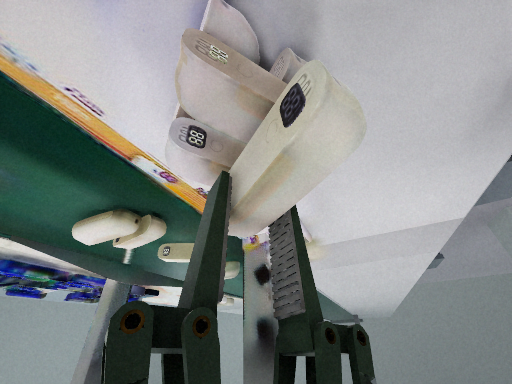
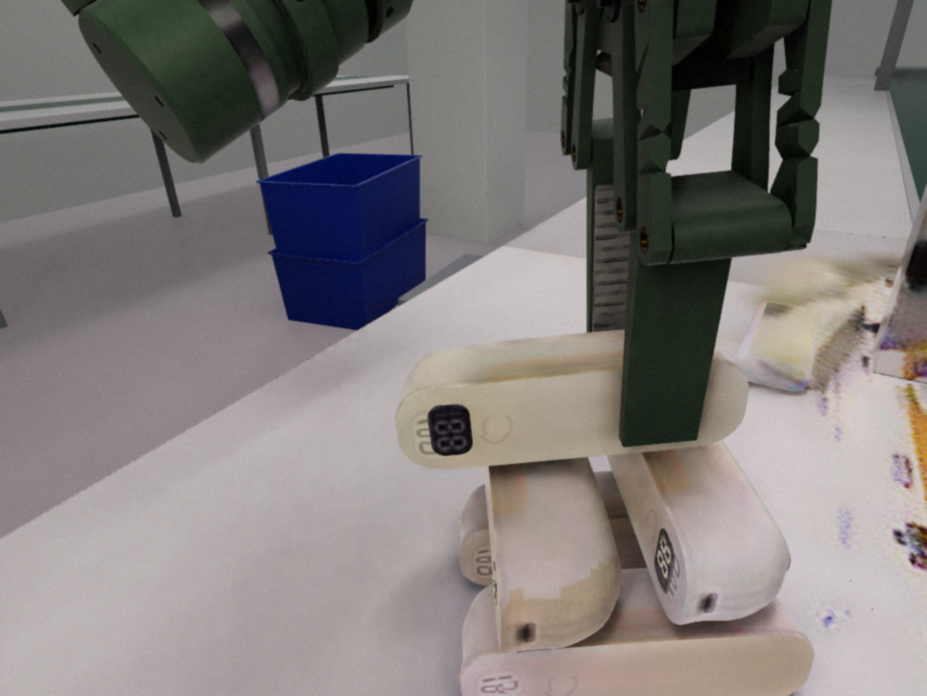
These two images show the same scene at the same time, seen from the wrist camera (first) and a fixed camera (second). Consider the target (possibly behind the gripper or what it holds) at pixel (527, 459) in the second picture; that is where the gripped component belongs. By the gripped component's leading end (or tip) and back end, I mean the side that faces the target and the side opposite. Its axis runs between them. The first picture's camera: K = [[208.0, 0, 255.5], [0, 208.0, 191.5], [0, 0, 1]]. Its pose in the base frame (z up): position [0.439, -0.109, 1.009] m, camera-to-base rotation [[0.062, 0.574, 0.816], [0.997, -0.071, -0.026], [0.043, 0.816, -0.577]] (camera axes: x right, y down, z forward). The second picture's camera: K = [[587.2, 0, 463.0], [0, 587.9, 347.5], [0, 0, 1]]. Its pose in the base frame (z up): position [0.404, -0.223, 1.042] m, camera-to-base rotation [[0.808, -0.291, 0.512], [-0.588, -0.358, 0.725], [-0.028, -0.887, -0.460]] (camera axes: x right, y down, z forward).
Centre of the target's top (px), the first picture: [271, 129]
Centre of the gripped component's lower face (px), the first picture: [265, 154]
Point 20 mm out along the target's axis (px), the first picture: [275, 153]
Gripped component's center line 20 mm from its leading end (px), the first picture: [269, 179]
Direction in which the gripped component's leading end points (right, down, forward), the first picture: [-0.07, -0.78, 0.62]
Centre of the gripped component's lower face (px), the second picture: [563, 434]
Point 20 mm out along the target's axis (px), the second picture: [529, 412]
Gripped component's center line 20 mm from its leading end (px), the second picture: [562, 386]
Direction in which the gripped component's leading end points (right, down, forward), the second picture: [0.09, 0.88, 0.46]
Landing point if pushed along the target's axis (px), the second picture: [562, 451]
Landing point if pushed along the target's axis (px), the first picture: [265, 146]
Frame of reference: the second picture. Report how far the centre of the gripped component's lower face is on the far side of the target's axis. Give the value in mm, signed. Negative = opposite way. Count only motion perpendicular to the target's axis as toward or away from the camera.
6.0
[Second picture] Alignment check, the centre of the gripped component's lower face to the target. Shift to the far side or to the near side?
Near side
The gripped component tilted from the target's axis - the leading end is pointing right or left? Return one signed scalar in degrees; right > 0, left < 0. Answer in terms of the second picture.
3.5
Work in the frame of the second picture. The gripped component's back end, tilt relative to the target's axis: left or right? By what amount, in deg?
3.5° left
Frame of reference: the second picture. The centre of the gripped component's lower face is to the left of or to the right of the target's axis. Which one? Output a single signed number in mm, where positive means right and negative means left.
12.0
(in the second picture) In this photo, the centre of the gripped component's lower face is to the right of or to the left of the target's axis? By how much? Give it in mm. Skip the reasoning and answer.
12.0 mm right
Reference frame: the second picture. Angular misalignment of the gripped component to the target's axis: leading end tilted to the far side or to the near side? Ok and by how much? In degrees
0.9° to the far side
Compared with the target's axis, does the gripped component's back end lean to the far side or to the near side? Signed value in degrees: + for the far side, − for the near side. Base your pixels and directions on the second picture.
-0.9
